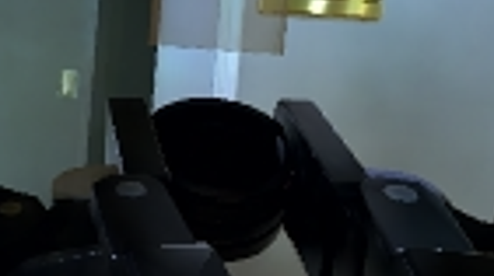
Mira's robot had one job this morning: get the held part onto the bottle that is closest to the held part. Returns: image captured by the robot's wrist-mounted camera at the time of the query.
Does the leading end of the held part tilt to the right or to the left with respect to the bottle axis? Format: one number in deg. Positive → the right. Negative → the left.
+3
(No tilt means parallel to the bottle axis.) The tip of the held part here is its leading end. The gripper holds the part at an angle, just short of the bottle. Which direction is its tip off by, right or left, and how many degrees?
Right, 3 degrees
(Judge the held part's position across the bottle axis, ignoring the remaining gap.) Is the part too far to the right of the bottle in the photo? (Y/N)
Y
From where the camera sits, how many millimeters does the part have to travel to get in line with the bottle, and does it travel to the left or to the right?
2 mm, to the left
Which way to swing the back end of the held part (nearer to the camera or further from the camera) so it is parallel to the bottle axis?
nearer
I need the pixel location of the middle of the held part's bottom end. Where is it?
(217, 143)
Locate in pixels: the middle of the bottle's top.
(214, 49)
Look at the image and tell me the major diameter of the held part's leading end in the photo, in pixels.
159 px
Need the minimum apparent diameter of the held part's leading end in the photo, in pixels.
98 px
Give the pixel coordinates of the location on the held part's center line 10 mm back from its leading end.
(211, 181)
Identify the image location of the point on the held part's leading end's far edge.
(223, 98)
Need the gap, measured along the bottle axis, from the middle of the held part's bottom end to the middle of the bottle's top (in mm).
18 mm
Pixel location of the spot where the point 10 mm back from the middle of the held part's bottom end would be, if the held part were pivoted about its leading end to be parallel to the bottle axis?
(213, 194)
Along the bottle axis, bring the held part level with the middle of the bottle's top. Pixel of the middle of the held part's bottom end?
(225, 50)
